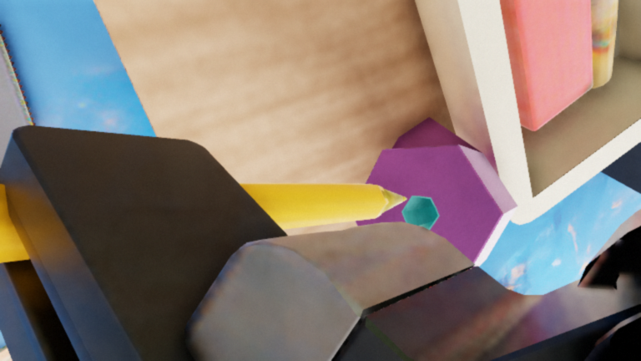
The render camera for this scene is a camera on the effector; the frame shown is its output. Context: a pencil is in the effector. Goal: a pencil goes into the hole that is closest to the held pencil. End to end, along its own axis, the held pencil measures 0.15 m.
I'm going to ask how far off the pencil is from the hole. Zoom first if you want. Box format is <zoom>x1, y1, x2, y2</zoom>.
<zoom>300, 110, 470, 280</zoom>
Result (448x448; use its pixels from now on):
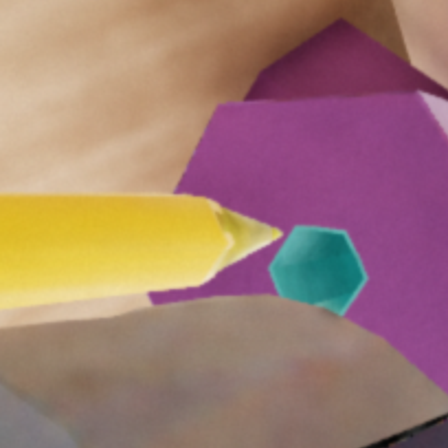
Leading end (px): (280, 233)
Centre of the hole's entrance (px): (317, 273)
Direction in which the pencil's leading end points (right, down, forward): [0.60, 0.01, 0.80]
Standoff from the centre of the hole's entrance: 20 mm
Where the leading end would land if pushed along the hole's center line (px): (335, 227)
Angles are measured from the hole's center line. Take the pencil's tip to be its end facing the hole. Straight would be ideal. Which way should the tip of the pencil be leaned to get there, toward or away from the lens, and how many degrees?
Away from the lens, 8.5°
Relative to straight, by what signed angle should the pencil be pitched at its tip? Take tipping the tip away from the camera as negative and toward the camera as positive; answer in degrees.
-8.5°
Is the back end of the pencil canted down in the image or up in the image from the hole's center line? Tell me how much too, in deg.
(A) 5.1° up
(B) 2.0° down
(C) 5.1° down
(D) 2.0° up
D
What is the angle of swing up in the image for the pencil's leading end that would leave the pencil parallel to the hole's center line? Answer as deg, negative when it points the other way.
2.0
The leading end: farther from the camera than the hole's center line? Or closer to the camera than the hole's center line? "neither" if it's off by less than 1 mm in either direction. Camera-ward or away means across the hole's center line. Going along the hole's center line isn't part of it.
Closer
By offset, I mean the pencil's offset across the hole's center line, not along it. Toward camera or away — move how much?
3 mm away from the camera.
